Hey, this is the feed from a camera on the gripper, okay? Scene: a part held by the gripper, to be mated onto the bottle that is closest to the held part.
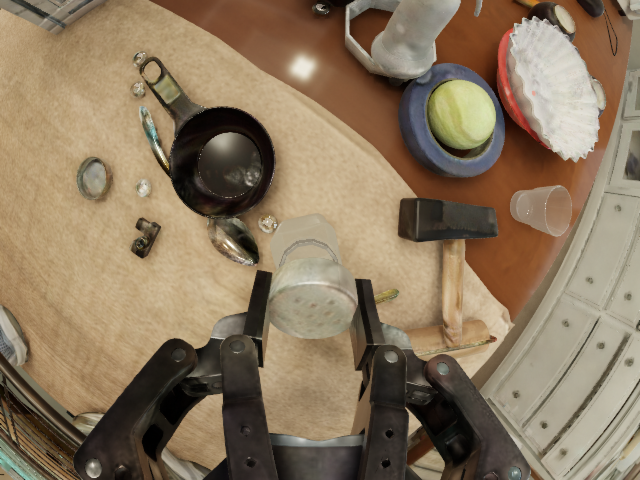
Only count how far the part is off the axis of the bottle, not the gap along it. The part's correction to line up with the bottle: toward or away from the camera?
Away
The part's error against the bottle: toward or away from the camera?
Toward
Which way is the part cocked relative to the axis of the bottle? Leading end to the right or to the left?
Right
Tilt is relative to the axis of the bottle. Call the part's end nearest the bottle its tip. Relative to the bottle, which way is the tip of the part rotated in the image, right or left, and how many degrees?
Right, 6.3 degrees
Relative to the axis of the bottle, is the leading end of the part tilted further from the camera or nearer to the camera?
Nearer
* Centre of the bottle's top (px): (309, 271)
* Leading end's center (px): (312, 288)
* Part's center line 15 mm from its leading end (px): (312, 313)
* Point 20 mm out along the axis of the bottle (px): (311, 283)
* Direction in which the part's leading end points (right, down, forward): [-0.02, -0.59, 0.80]
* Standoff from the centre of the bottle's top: 32.2 mm
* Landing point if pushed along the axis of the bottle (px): (309, 268)
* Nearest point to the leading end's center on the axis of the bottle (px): (312, 291)
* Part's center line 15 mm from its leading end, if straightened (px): (314, 301)
